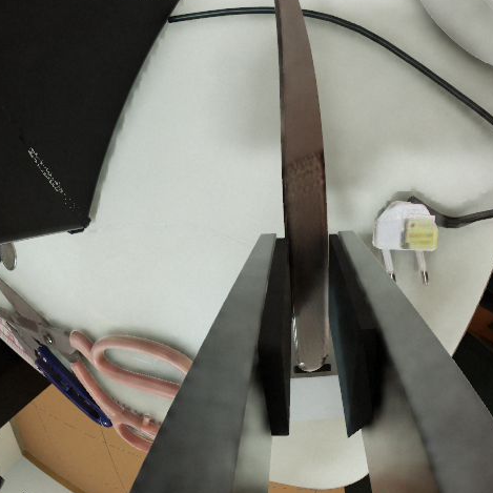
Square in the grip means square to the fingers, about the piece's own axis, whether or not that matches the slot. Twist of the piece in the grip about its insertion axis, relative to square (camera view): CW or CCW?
CCW
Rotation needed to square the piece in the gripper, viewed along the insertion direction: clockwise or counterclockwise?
Clockwise
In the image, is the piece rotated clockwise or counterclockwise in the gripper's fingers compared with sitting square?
counterclockwise
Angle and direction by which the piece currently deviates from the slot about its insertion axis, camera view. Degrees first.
17° counterclockwise
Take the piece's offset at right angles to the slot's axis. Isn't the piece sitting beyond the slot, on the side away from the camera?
No
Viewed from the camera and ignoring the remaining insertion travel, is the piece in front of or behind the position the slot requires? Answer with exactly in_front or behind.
in_front
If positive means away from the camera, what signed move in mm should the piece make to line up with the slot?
+5.4 mm
